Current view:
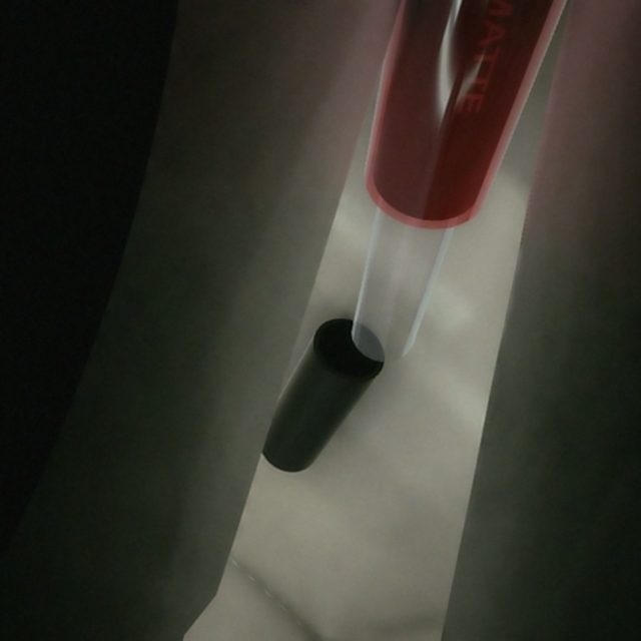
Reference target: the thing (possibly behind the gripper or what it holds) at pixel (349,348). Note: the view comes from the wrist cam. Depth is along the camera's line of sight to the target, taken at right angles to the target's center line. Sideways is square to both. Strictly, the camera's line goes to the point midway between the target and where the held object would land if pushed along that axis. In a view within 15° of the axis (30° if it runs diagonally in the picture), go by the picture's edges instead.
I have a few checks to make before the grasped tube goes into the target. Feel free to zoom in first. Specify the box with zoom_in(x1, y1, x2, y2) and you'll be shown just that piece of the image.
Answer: zoom_in(300, 150, 630, 480)
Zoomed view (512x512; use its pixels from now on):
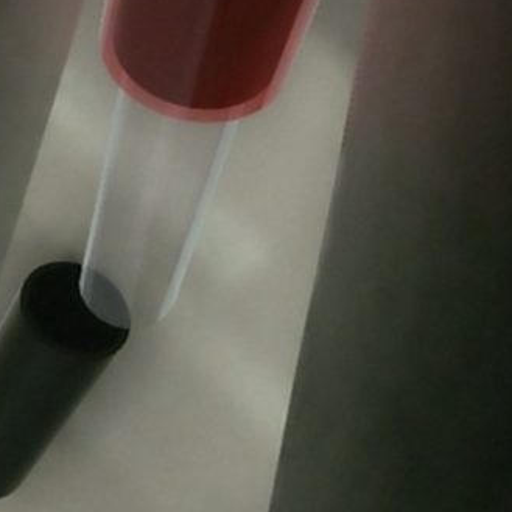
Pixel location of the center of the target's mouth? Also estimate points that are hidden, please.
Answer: (76, 308)
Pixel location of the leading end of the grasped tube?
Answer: (127, 286)
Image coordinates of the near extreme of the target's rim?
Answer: (53, 341)
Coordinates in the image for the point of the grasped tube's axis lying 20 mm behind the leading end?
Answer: (160, 171)
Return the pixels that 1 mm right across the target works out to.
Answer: 8.9
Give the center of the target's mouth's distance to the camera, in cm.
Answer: 12.0 cm
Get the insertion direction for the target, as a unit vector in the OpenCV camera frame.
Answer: [-0.32, 0.58, 0.75]
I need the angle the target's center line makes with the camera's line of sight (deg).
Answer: 41
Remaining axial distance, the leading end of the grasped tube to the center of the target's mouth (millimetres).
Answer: 8.9 mm
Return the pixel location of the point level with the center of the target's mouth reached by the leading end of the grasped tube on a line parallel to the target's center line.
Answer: (96, 331)
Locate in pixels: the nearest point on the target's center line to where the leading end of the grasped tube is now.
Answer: (106, 262)
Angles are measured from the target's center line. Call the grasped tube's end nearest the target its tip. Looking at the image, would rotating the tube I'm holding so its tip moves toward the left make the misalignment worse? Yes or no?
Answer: No
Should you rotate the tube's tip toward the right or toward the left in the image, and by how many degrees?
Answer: Toward the left, 10°
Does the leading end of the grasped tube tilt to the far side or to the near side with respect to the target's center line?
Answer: Far side
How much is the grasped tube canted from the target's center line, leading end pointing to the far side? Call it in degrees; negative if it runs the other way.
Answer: 12
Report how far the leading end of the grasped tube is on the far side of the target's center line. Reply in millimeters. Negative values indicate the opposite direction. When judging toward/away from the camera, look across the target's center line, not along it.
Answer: -1.2
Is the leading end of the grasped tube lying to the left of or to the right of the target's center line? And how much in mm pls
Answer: 3.3 mm right
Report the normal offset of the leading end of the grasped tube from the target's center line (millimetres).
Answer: 3.5
